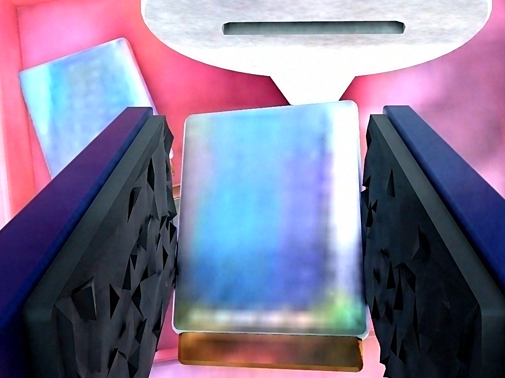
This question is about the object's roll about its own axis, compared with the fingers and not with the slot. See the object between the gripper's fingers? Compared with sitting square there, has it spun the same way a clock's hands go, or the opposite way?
It has spun the opposite way to a clock's hands, by 7°.
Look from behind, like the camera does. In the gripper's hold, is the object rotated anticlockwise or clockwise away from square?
It's rotated anticlockwise by 7 degrees.
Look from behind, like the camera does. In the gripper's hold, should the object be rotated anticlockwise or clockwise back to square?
It should be rotated clockwise by 7 degrees.
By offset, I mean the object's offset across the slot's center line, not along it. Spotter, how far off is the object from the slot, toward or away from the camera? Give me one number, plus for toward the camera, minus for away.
+2 mm
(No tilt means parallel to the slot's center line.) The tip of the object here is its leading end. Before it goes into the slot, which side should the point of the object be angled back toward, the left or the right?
It should be angled back toward the right.
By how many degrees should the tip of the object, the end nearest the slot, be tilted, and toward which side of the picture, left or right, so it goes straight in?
2° to the right
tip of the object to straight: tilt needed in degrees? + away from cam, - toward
-11°
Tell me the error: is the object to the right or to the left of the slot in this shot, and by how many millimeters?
To the left, 6 millimeters
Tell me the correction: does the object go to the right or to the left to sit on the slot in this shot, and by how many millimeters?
To the right, 6 millimeters
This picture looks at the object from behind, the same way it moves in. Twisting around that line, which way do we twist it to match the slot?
Clockwise.
